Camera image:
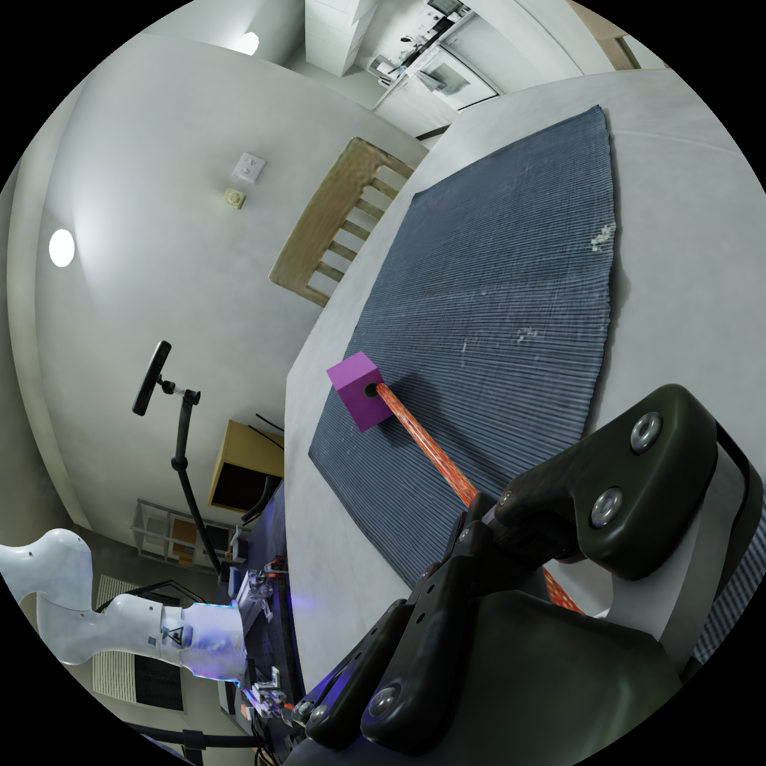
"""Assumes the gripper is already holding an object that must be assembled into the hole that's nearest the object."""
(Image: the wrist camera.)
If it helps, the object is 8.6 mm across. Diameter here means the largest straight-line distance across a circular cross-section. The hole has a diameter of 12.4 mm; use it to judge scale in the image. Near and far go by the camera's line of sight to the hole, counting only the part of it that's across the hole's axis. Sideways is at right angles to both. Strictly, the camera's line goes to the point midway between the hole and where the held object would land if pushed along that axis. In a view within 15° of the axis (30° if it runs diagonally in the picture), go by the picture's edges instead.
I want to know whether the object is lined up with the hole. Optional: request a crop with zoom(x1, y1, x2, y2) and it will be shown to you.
zoom(320, 330, 420, 430)
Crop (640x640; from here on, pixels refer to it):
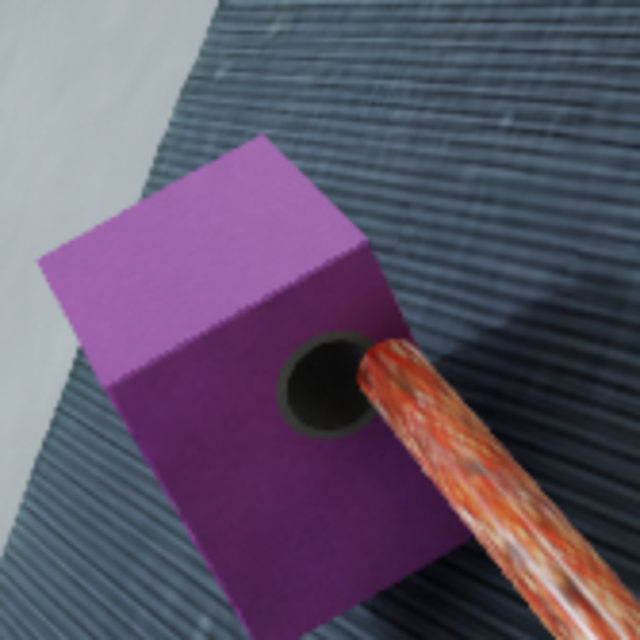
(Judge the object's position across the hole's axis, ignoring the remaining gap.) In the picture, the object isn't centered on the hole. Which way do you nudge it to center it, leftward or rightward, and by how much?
Leftward, 7 mm
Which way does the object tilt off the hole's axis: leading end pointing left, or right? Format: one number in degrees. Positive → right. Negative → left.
1
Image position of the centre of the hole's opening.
[334, 385]
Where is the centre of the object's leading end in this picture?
[389, 369]
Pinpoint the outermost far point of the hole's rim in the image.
[361, 417]
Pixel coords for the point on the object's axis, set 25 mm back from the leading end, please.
[462, 458]
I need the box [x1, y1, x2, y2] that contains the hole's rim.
[286, 340, 380, 430]
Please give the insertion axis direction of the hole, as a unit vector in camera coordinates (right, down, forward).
[-0.35, -0.38, 0.85]
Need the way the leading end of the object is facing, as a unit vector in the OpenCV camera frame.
[-0.34, -0.39, 0.86]
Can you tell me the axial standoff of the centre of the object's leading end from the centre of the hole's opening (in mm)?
2
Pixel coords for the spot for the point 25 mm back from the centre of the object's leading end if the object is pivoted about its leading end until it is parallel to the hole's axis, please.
[466, 456]
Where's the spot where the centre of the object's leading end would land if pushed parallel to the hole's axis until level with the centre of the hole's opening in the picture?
[383, 363]
